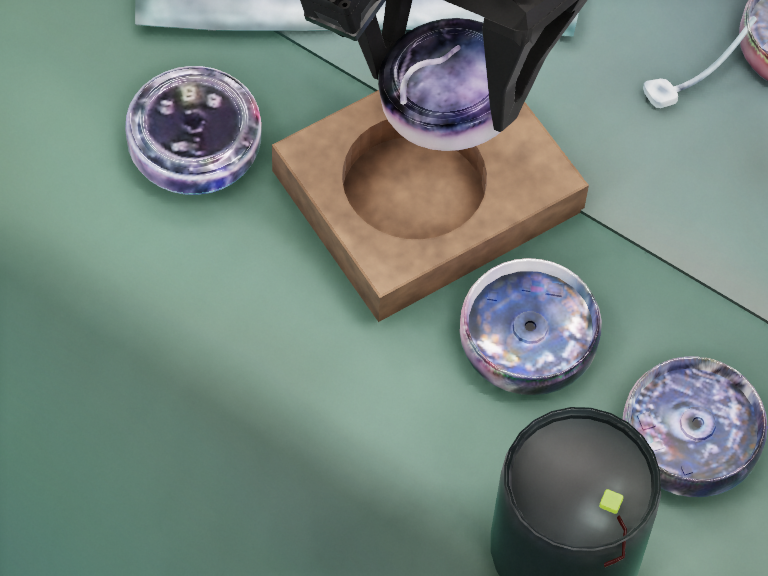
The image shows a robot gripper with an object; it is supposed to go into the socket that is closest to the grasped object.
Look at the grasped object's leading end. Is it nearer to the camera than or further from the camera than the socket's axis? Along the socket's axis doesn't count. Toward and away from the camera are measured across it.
Further
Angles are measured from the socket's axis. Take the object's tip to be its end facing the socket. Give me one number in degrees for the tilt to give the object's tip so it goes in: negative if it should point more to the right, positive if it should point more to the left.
+10°
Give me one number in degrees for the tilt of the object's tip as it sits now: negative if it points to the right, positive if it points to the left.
-10°
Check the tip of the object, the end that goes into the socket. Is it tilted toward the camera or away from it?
Toward the camera
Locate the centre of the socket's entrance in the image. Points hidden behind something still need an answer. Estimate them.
x=414, y=176
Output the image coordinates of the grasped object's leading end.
x=453, y=95
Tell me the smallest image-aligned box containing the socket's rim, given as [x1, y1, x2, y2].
[342, 115, 486, 239]
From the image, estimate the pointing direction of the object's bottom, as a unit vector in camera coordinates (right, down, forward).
[0.13, 0.55, 0.82]
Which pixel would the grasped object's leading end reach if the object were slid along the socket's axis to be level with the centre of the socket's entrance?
x=446, y=160
